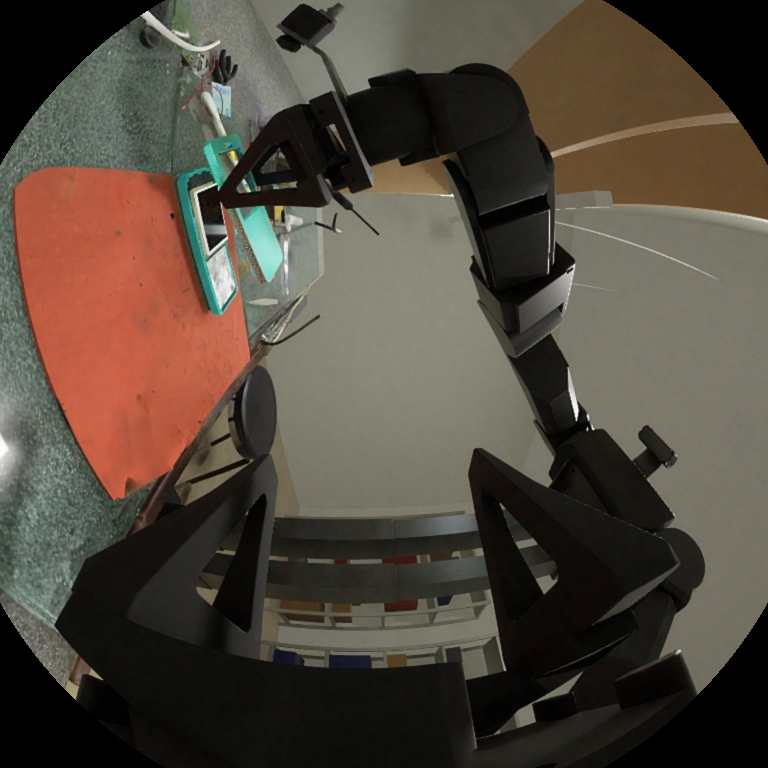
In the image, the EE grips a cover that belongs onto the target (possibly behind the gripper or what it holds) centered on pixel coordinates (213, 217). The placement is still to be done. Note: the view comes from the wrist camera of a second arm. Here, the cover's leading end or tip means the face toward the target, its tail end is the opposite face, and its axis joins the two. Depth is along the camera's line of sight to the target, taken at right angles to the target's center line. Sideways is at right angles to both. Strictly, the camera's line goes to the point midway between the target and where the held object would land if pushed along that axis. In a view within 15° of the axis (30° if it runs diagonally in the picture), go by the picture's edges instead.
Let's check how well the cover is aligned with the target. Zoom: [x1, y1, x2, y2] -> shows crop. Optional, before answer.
[140, 120, 390, 370]
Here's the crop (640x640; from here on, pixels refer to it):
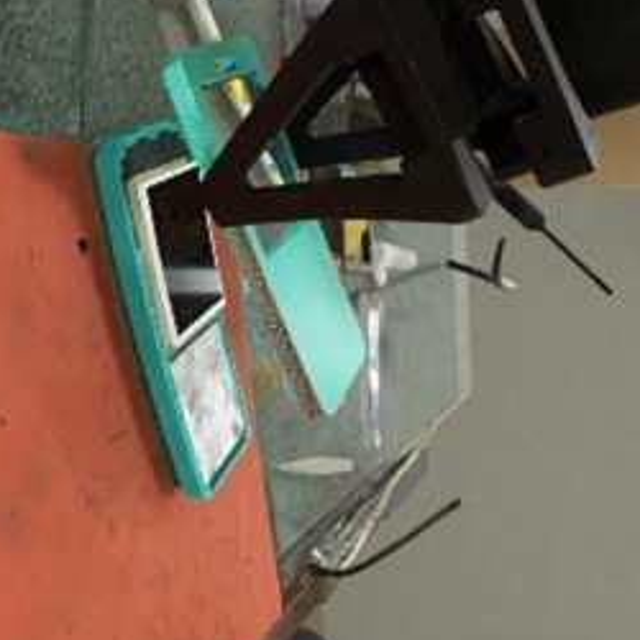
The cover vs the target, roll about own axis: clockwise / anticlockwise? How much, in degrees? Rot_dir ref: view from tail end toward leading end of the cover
anticlockwise, 4 degrees
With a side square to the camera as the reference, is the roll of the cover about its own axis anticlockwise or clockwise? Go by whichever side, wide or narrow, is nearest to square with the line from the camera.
anticlockwise
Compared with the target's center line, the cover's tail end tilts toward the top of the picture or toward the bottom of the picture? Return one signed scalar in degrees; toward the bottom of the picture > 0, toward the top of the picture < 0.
-10
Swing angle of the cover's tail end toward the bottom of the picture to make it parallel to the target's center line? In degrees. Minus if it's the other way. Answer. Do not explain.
10
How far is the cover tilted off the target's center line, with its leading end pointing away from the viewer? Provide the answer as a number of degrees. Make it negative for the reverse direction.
4
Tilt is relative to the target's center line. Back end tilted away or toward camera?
toward
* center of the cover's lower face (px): [260, 234]
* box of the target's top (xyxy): [141, 160, 226, 347]
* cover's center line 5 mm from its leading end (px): [274, 229]
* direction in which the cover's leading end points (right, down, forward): [-0.98, 0.12, 0.12]
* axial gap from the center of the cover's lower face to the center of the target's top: 26.9 mm
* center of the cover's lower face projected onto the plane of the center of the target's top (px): [186, 249]
